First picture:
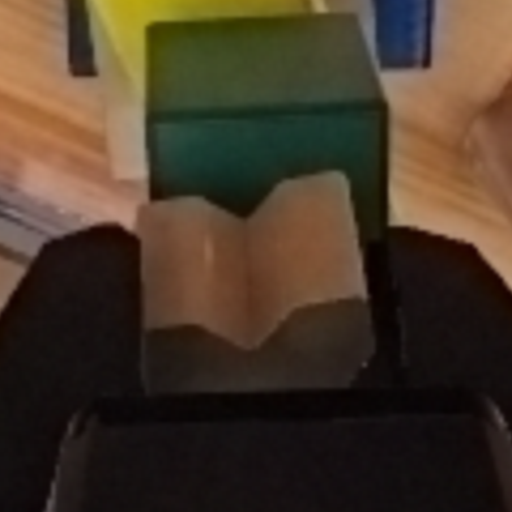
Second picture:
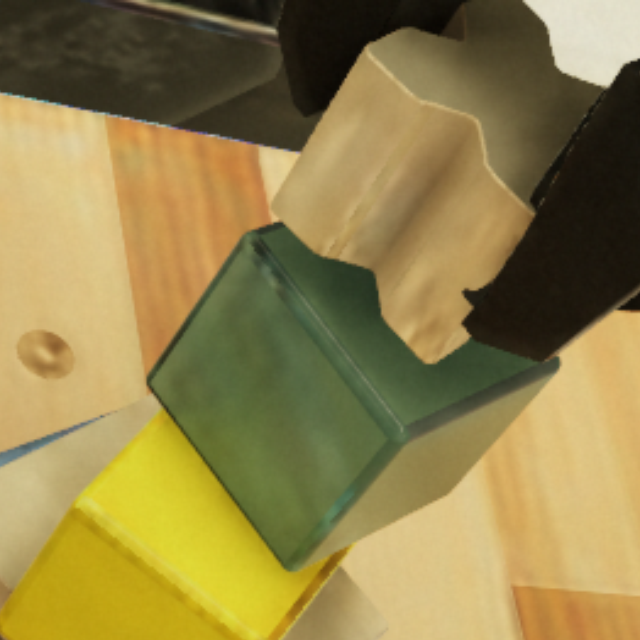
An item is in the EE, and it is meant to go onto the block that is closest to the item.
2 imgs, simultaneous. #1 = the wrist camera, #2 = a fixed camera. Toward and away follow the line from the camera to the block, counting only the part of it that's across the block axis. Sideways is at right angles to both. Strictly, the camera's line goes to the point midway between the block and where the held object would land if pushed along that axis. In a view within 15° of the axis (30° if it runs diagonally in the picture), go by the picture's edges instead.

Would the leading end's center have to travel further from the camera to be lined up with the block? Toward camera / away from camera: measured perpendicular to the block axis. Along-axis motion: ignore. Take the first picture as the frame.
no

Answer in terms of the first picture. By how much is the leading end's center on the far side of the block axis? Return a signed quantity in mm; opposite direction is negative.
3

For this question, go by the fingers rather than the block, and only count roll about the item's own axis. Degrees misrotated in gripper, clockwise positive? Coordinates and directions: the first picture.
-8.9°

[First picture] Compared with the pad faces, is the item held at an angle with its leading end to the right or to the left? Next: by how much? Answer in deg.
0.0 degrees

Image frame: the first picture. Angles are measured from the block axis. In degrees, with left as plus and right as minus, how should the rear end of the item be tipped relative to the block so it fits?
-2.0°

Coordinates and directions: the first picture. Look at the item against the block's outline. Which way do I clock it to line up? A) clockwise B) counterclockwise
A

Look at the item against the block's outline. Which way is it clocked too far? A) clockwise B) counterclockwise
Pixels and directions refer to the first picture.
B

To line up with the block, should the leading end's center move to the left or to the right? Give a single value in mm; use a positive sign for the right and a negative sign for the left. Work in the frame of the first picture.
3

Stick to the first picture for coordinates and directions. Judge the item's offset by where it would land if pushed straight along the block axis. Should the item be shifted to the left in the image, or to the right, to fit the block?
It should be shifted to the right.
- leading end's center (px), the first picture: (257, 275)
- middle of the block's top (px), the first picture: (271, 216)
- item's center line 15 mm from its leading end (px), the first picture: (262, 352)
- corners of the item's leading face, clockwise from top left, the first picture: (133, 203), (344, 167), (376, 344), (175, 375)
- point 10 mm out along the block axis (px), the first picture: (277, 260)
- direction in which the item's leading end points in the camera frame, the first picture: [0.01, -0.40, 0.92]
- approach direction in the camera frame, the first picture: [-0.02, -0.38, 0.93]
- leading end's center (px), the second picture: (414, 245)
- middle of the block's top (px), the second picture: (411, 297)
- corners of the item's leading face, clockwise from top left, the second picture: (264, 206), (400, 128), (554, 281), (428, 371)
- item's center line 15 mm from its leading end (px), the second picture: (475, 155)
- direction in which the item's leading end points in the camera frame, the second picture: [-0.49, 0.55, 0.68]
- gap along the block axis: 8 mm
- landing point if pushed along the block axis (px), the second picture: (381, 288)
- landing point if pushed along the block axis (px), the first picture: (252, 238)

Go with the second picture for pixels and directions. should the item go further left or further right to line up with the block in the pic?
further right

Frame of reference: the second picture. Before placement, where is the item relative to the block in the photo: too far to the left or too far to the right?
It's too far to the left.

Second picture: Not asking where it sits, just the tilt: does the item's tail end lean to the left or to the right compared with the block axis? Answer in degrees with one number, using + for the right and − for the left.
-2.1

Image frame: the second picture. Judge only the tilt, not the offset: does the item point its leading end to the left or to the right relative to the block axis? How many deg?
2.1 degrees right
